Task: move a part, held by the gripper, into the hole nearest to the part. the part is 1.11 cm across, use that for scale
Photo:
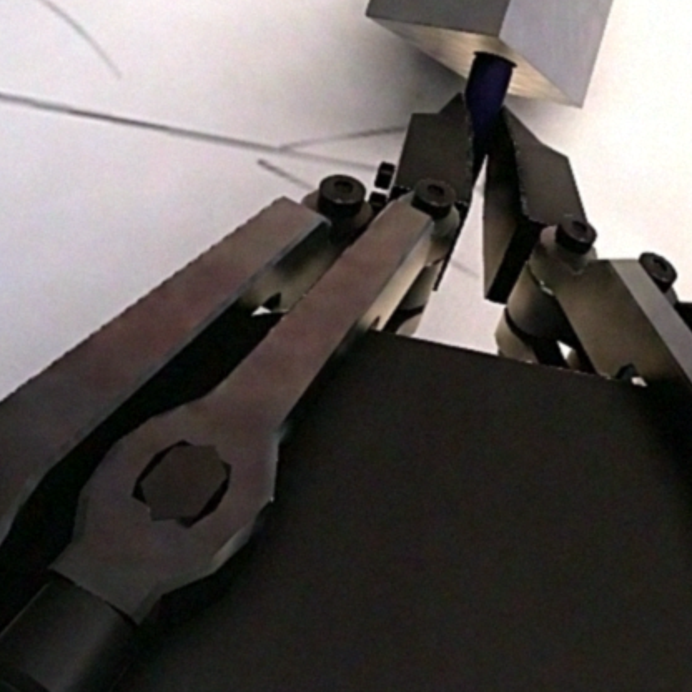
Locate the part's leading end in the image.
(494, 62)

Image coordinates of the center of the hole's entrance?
(495, 59)

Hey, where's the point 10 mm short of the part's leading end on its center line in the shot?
(483, 97)

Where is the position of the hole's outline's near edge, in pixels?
(496, 54)

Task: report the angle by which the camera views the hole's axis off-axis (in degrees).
78

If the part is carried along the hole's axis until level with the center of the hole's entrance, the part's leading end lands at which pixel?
(496, 53)

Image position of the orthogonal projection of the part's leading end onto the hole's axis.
(492, 67)

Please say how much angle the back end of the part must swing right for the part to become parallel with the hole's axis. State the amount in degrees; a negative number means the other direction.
-1

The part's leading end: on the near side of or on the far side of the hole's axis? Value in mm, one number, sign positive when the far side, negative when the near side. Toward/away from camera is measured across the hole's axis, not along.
-7.6
